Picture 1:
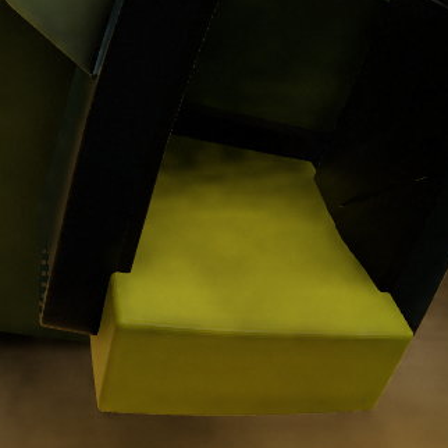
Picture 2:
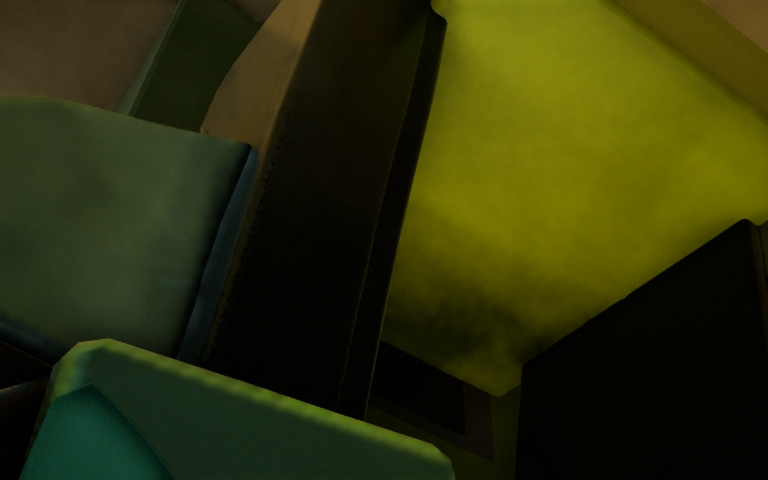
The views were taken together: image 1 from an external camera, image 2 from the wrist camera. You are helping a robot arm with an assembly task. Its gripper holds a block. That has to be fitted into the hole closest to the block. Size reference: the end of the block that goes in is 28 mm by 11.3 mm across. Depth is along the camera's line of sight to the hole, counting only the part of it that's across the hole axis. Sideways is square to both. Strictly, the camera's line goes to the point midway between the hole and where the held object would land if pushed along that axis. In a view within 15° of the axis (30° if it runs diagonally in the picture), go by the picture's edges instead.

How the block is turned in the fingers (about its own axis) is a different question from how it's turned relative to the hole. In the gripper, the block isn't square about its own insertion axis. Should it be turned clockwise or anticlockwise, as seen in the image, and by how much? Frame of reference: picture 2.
clockwise, 3°
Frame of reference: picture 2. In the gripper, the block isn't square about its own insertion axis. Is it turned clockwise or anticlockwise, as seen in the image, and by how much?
anticlockwise, 3°
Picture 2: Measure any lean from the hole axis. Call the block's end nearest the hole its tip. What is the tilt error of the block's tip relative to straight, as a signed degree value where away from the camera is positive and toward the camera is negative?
+3°
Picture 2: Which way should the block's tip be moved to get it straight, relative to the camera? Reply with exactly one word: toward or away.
toward
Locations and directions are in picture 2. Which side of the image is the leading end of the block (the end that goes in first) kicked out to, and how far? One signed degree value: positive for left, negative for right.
3°
